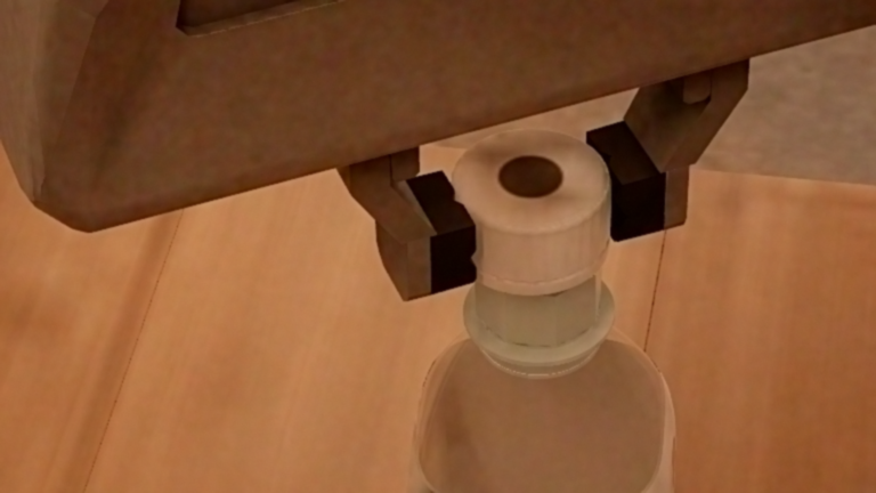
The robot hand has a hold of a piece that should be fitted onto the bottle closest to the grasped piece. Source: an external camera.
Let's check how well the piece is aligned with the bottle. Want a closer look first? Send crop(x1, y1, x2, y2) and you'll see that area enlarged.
crop(370, 120, 640, 390)
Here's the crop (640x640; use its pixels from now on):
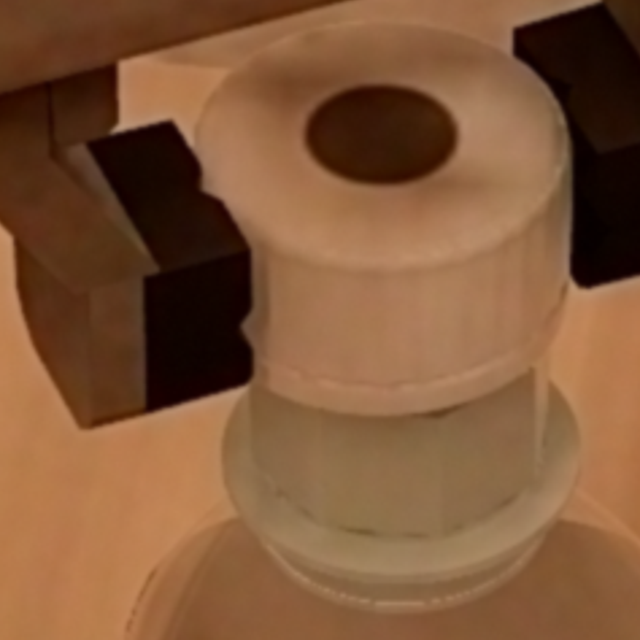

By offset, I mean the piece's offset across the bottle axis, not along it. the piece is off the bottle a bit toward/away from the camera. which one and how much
toward, 0.7 mm

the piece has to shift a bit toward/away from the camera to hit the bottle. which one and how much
away, 0.7 mm

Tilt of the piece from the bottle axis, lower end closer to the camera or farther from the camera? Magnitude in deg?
Closer, 1°

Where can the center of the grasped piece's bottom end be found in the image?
(381, 292)

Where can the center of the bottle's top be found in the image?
(398, 314)

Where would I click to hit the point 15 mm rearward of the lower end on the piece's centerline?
(381, 156)

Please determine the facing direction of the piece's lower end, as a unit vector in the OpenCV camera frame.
[0.02, 0.74, 0.67]

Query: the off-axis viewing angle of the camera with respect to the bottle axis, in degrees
47°

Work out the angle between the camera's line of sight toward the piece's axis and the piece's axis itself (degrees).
48°

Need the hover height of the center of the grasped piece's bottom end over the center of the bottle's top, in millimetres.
3.3 mm

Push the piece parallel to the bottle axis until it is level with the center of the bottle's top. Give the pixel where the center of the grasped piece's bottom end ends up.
(382, 320)

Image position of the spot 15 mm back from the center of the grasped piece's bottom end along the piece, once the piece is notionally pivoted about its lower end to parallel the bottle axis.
(378, 158)
